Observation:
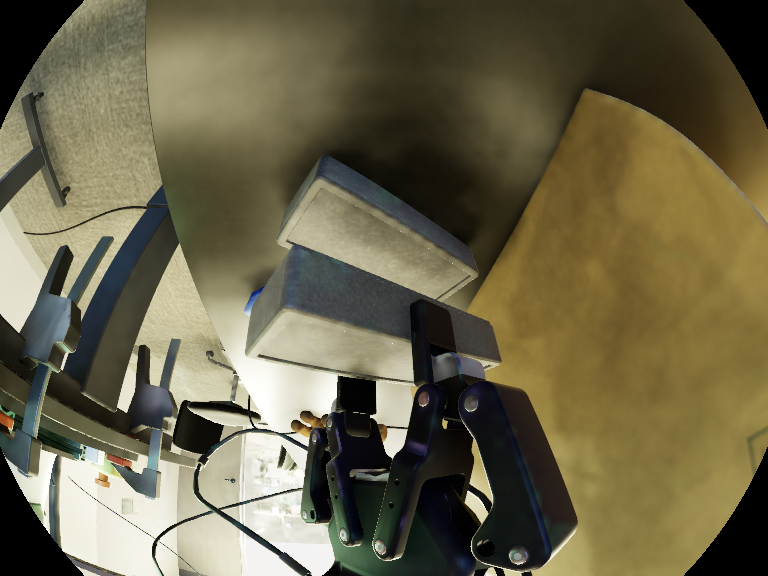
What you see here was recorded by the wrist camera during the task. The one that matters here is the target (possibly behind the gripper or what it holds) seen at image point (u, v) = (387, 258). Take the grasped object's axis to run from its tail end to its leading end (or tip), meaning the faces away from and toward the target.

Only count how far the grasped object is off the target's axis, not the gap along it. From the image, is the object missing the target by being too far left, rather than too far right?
Yes

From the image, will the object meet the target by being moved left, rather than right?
No

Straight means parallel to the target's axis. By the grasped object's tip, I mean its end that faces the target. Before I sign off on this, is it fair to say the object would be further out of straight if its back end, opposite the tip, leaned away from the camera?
Yes
